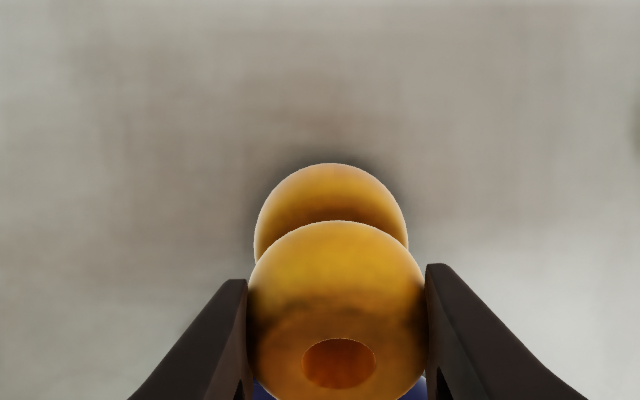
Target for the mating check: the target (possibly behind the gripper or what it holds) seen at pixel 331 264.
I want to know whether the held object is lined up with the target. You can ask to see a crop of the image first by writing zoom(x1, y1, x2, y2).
zoom(160, 80, 480, 400)
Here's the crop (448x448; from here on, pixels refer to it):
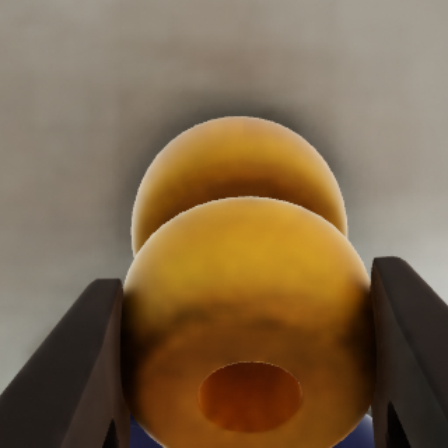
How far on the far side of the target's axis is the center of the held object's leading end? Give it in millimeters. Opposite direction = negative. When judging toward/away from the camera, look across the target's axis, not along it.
-2.8
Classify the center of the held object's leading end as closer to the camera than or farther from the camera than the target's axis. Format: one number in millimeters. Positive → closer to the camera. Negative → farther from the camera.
2.8
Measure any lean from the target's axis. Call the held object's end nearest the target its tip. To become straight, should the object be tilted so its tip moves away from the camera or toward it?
It should be tilted so its tip moves away from the camera.
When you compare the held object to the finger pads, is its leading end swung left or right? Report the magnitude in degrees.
0°
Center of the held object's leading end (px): (246, 277)
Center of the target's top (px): (240, 258)
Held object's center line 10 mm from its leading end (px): (248, 339)
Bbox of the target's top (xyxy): [141, 167, 338, 343]
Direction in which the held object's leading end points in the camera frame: [-0.01, -0.59, 0.81]
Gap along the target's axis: 10.5 mm
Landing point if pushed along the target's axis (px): (244, 238)
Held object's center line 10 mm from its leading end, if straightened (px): (248, 320)
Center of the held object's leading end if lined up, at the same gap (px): (241, 299)
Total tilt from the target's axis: 14°
